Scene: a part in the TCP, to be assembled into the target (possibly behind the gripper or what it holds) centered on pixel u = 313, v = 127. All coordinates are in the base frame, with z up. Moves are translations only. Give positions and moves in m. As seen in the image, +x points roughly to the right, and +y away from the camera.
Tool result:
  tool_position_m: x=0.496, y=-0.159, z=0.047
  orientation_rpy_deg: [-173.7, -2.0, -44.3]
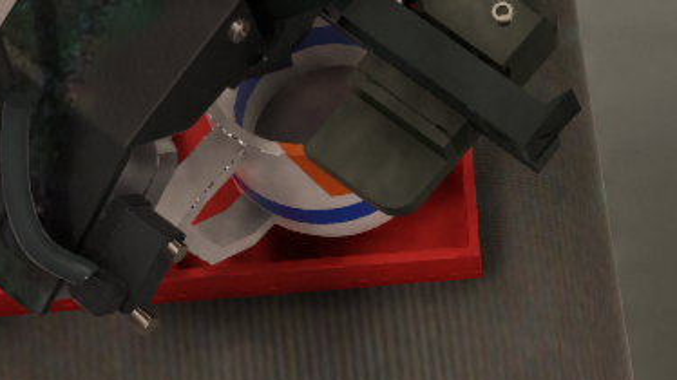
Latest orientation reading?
[-173.7, -2.0, -44.3]
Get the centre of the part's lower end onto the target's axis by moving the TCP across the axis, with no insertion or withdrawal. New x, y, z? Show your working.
Now at x=0.496, y=-0.159, z=0.047
Move by x=-0.006, y=0.009, z=0.000
x: 0.496 - 0.006 = 0.490
y: -0.159 + 0.009 = -0.150
z: 0.047 + 0.000 = 0.047
Final answer: x=0.490, y=-0.150, z=0.047
